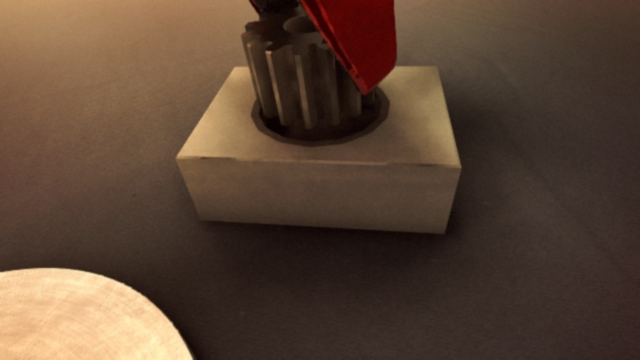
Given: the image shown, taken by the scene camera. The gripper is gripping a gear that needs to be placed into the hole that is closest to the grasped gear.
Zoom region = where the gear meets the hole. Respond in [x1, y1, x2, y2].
[180, 0, 450, 270]
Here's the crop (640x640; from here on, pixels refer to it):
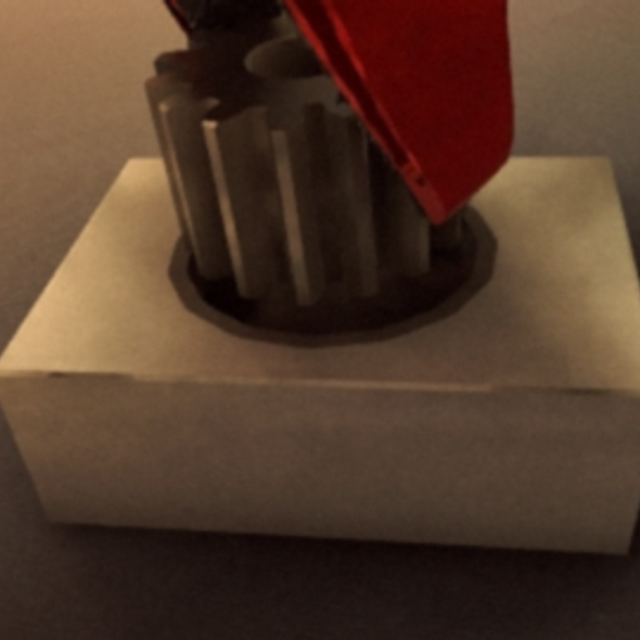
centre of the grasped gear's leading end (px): (325, 223)
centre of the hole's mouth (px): (331, 248)
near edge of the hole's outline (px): (338, 334)
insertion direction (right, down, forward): [0.06, 0.74, 0.67]
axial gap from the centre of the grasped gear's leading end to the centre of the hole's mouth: 3.4 mm
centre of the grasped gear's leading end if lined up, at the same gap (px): (330, 229)
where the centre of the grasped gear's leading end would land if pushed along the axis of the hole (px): (326, 242)
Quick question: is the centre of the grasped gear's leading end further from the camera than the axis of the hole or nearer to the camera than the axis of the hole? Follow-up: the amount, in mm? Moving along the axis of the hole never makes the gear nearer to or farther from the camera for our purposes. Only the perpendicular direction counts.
1.9 mm further
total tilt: 3 deg
